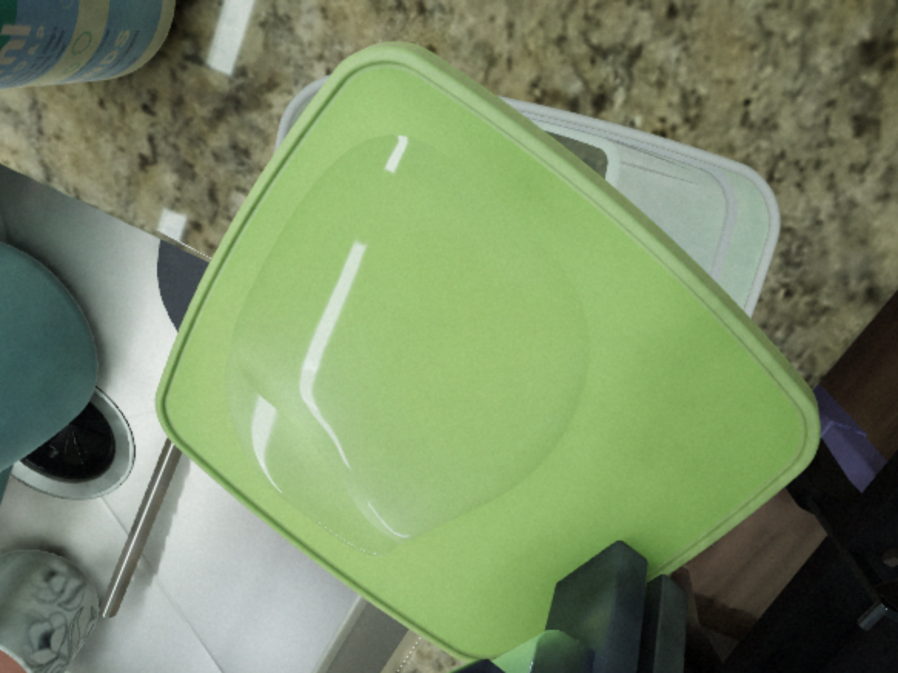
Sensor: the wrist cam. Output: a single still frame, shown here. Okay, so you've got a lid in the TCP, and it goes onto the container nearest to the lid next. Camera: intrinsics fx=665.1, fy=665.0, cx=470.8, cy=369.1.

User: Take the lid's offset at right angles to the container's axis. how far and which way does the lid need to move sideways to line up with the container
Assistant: 7.7 mm right

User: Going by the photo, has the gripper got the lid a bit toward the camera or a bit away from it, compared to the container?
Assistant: A bit away from the camera, 5.6 mm.

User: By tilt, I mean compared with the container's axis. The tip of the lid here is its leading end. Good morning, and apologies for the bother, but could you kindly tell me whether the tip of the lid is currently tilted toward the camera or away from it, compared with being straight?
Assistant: Toward

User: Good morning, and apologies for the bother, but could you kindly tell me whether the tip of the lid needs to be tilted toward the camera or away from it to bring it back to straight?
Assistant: Away

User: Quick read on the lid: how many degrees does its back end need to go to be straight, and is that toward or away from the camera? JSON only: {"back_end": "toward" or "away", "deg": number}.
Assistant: {"back_end": "toward", "deg": 4.0}

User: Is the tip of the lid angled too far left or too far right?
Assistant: Too far right

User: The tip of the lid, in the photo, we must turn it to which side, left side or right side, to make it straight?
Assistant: left

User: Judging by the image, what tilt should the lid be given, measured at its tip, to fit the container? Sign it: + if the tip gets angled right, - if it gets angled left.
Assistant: -12.5°

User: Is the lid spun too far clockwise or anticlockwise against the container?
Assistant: clockwise
